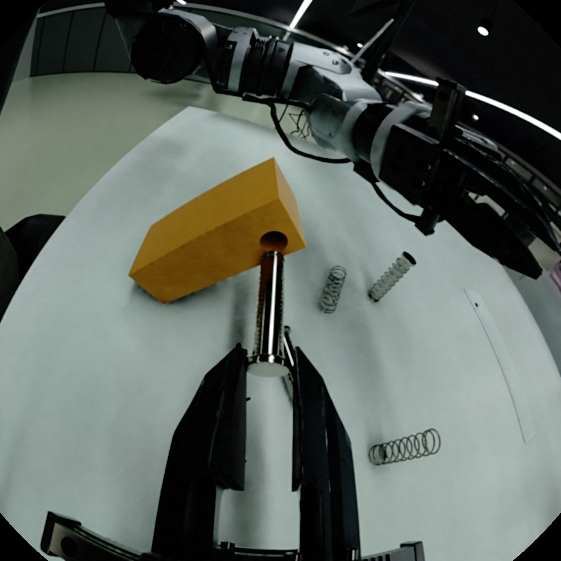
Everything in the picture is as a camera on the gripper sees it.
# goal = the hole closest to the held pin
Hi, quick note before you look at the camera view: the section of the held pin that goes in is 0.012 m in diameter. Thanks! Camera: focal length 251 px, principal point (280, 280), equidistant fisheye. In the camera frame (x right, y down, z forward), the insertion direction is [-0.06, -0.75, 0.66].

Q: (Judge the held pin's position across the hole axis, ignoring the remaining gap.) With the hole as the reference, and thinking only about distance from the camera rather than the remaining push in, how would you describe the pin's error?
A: Further from the camera than the target
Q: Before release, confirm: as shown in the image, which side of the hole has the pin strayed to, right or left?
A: Left
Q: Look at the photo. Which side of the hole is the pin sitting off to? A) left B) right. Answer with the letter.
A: A
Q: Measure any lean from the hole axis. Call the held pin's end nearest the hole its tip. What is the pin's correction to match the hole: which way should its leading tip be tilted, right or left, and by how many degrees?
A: Left, 5 degrees
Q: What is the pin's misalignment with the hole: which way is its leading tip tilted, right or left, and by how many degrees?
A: Right, 5 degrees
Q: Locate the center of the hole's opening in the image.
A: (273, 242)
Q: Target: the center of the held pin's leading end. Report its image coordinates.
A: (273, 258)
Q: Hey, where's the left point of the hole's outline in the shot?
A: (259, 243)
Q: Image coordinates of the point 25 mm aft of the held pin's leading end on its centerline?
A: (270, 298)
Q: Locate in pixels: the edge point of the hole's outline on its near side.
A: (273, 231)
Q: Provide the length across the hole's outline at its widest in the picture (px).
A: 28
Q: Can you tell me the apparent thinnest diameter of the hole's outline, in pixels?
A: 22
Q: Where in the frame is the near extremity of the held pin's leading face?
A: (272, 250)
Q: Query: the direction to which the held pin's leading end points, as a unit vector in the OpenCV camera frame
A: [0.02, -0.76, 0.65]
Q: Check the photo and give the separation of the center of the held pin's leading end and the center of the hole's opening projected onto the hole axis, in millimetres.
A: 2.7
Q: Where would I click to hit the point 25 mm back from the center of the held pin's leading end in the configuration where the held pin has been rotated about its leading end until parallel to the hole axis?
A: (275, 298)
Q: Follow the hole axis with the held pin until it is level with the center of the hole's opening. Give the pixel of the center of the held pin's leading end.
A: (272, 255)
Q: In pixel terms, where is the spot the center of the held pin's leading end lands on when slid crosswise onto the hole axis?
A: (274, 245)
